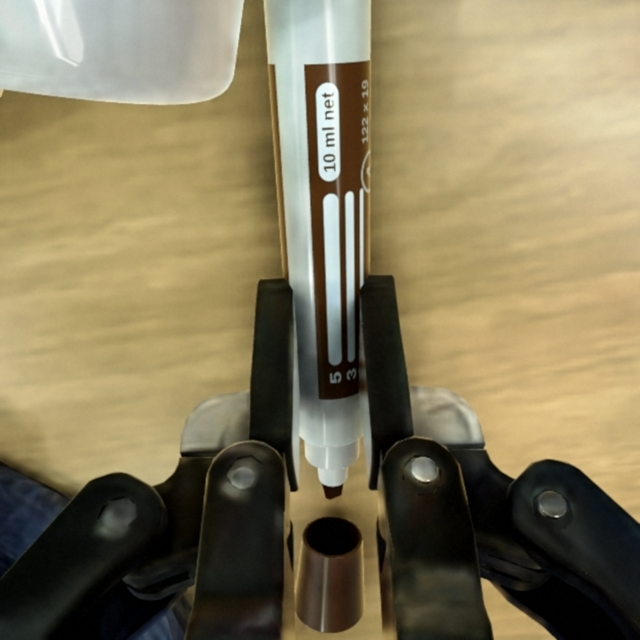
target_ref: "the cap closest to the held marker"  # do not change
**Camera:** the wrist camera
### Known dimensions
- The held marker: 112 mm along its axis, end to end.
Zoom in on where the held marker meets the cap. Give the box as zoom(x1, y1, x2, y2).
zoom(170, 340, 470, 640)
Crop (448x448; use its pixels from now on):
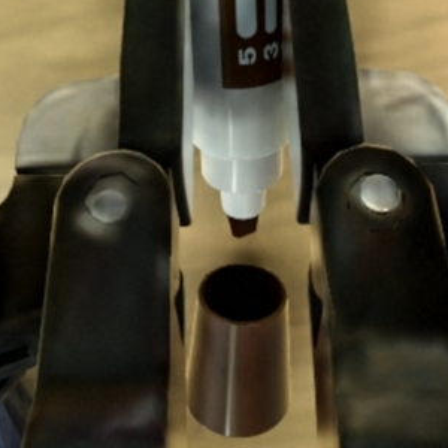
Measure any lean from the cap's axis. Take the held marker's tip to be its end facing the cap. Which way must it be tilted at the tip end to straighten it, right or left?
left
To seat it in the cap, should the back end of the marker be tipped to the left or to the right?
right
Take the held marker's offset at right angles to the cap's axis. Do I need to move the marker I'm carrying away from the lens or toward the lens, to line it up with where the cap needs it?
I need to move it away from the lens.
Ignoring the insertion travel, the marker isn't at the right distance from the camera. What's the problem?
It's too close to the camera.
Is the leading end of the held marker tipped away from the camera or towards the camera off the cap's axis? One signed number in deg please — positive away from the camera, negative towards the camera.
2
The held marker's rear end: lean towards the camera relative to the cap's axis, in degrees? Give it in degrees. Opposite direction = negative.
2
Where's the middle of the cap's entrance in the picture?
(242, 292)
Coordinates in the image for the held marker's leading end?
(246, 236)
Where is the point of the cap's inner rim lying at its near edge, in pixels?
(241, 321)
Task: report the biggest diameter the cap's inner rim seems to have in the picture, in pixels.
82 px
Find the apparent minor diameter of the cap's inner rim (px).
56 px
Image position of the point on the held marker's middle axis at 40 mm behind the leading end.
(239, 14)
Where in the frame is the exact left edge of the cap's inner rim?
(201, 289)
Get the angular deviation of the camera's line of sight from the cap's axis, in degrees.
49°
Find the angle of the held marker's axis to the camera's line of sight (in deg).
50°
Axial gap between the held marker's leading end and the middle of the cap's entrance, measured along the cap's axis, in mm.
14.7 mm
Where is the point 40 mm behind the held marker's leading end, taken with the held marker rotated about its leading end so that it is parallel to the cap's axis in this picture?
(257, 9)
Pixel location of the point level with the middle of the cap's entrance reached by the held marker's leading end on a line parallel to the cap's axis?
(242, 309)
